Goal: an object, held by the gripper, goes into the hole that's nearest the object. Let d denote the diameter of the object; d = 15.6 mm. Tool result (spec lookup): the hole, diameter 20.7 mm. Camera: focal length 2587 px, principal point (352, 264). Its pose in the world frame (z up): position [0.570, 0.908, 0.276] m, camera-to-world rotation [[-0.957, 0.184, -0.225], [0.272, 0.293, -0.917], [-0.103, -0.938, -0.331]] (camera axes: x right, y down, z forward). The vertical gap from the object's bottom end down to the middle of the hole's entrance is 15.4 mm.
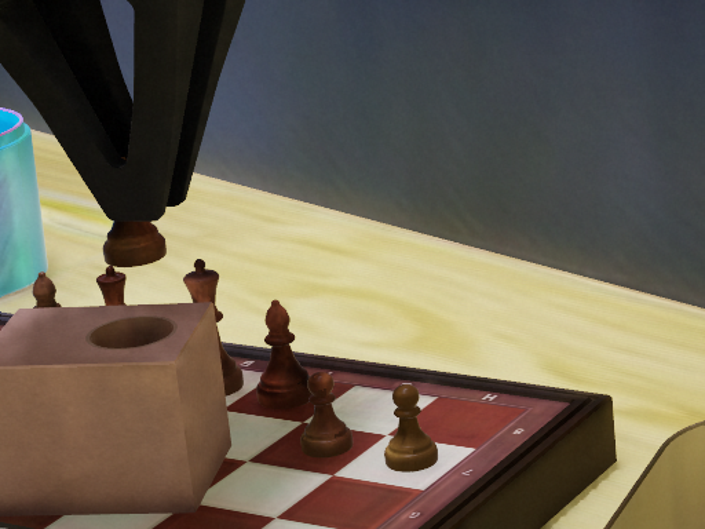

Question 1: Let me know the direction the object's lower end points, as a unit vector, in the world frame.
[0.00, 0.02, -1.00]
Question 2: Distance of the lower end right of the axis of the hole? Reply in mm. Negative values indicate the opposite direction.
4
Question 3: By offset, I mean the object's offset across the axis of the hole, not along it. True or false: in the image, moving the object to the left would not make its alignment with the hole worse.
True
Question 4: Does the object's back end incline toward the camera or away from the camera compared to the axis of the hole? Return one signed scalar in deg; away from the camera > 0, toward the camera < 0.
1
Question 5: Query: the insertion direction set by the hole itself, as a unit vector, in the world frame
[0.00, 0.00, -1.00]
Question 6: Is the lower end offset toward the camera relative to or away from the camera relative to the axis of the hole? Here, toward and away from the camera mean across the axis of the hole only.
away
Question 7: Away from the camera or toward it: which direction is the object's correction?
Toward the camera.
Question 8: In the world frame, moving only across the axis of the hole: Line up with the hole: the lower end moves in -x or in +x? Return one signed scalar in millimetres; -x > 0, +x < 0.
-5
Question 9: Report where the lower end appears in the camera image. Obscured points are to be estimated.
(135, 257)
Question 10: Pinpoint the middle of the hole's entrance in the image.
(131, 332)
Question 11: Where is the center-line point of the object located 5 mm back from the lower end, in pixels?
(133, 238)
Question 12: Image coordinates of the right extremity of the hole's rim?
(173, 326)
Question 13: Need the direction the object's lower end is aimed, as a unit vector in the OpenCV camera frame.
[0.11, 0.94, 0.31]
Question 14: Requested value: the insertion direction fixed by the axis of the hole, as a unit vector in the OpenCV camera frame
[0.10, 0.94, 0.33]
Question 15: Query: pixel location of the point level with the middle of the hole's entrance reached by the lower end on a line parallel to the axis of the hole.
(143, 315)
